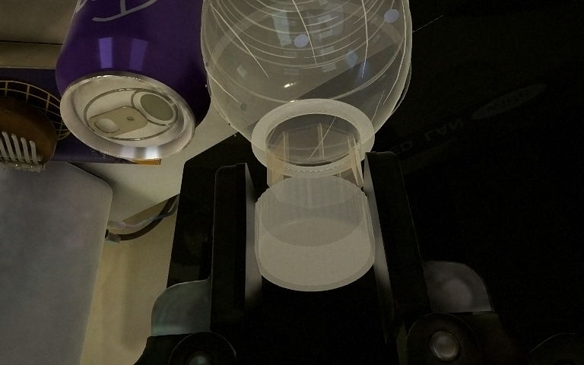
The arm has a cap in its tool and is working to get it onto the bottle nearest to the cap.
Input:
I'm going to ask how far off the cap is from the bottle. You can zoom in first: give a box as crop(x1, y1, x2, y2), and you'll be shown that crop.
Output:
crop(190, 120, 400, 330)
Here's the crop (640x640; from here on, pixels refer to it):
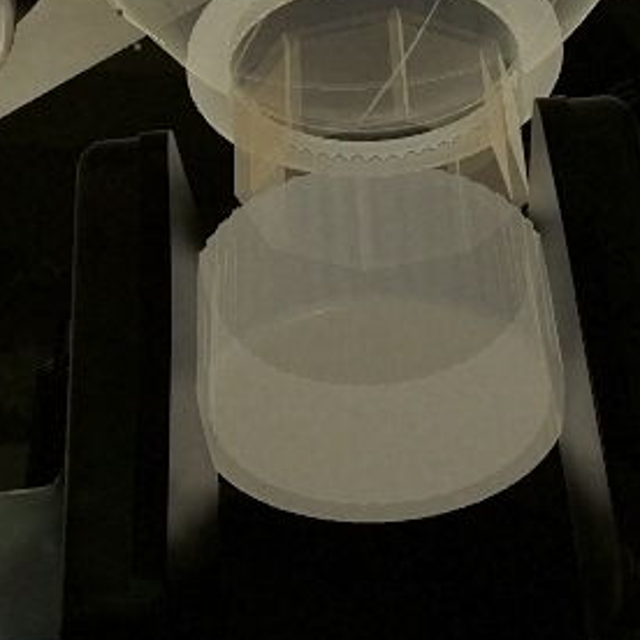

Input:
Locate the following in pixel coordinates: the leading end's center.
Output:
(371, 289)

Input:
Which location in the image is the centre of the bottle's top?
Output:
(384, 196)

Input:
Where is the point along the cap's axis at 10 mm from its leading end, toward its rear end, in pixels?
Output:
(378, 388)

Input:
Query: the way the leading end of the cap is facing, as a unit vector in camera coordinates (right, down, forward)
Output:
[-0.02, -0.71, 0.71]

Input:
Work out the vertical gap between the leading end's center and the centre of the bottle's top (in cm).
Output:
0.6 cm

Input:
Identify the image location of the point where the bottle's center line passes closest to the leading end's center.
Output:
(388, 256)

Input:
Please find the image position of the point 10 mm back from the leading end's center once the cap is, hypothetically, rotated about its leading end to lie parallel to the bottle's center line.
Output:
(378, 402)

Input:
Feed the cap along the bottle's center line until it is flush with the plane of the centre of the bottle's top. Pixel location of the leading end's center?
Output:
(367, 230)

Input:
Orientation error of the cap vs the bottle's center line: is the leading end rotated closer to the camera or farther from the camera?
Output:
farther

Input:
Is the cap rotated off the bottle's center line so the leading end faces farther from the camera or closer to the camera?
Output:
farther

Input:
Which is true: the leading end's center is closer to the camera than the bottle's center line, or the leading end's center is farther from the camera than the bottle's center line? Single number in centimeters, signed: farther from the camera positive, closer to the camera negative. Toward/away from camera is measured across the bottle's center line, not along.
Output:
0.5
